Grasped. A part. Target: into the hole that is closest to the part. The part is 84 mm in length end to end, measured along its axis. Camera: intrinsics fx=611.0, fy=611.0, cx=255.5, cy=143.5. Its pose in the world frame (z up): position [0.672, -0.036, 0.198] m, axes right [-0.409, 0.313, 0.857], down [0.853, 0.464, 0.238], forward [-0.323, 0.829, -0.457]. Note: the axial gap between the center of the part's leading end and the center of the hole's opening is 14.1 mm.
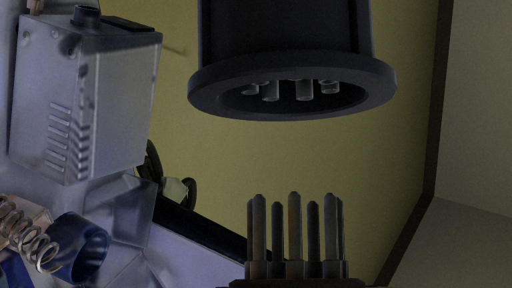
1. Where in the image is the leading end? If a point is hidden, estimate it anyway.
(294, 197)
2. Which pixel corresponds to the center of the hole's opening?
(291, 99)
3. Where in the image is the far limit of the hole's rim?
(292, 115)
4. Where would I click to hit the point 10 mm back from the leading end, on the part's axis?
(296, 269)
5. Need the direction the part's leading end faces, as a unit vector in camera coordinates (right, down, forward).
[-0.01, -0.98, 0.20]
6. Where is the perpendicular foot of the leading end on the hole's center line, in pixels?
(294, 197)
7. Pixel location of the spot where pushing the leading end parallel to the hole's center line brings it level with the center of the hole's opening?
(291, 99)
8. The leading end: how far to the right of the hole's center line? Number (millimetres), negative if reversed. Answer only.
0.0
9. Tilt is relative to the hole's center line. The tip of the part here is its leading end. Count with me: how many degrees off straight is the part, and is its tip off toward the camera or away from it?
2 degrees, away from the camera.
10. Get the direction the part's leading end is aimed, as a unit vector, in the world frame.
[-0.90, -0.29, -0.34]
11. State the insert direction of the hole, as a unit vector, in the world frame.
[-0.89, -0.32, -0.33]
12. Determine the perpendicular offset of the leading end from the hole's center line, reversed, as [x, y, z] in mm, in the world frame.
[0.0, 0.0, 0.0]
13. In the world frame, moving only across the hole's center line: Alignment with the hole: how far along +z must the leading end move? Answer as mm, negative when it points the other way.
0.0
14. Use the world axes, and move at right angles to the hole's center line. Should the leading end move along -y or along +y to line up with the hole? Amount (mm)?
0.0 mm
